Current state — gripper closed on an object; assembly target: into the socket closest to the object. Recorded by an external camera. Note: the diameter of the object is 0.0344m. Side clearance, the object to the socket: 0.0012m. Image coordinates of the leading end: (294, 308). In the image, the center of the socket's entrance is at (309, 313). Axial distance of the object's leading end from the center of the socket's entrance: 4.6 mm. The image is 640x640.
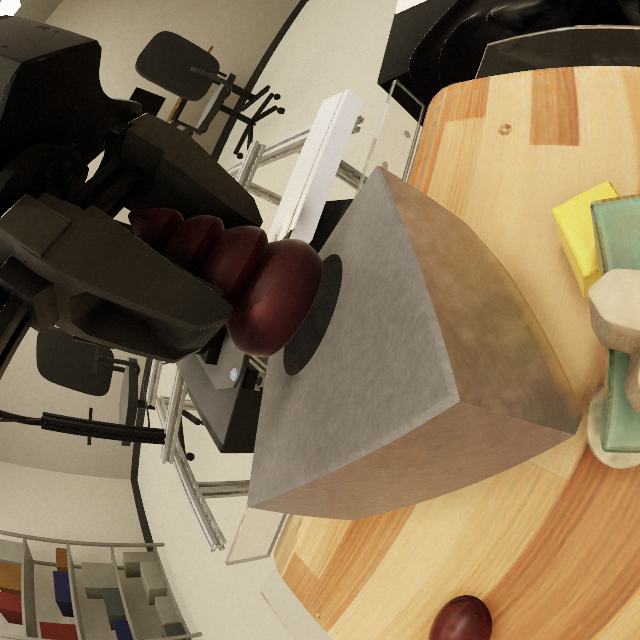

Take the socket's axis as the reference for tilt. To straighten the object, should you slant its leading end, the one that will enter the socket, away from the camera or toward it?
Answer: toward
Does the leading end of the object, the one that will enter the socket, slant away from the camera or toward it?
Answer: away
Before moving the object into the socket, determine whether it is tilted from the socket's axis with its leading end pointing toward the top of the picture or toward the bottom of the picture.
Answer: down
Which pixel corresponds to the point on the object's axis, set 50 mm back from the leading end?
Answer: (136, 218)
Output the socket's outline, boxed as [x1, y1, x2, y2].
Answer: [283, 254, 342, 375]
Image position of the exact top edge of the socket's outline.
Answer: (333, 254)
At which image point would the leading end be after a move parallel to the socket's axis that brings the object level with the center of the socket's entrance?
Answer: (309, 314)
